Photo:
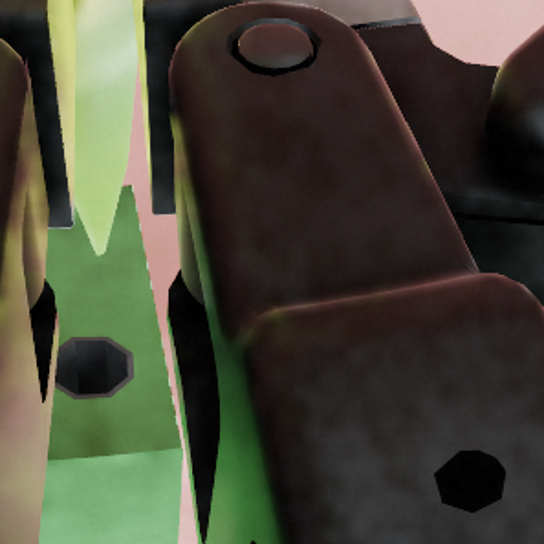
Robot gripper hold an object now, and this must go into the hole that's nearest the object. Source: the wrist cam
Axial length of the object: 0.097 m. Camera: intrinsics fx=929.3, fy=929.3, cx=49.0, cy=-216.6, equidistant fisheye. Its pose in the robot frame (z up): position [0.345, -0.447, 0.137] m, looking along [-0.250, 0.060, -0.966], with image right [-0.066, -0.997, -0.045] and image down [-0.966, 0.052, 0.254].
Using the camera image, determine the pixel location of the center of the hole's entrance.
(89, 366)

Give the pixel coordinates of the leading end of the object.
(99, 254)

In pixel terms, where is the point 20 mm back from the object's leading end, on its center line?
(95, 134)

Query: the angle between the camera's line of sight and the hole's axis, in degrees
39

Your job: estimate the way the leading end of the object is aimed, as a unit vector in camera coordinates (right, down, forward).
[0.05, 0.96, 0.28]

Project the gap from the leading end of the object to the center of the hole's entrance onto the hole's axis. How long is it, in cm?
2.74 cm

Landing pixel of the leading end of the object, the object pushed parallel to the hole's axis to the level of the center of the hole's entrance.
(106, 383)

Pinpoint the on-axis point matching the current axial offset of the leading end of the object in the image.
(80, 237)

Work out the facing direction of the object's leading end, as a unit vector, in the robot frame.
[-1.00, 0.02, -0.03]

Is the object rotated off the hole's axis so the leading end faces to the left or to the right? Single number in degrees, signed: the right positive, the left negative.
-1

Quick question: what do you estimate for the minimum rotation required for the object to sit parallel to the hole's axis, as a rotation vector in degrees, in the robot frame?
[0, 2, 1]

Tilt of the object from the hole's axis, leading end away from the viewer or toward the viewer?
Away

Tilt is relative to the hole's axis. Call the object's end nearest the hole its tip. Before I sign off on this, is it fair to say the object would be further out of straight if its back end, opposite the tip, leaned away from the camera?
No

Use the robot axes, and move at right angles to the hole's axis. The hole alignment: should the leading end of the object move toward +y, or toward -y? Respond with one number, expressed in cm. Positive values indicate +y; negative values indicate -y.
0.24

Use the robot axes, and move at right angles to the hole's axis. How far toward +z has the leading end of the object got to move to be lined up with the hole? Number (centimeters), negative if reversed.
-0.34

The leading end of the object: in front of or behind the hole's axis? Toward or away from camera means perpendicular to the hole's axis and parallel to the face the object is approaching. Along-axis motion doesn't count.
In front

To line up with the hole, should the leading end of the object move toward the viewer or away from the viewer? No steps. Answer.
Away
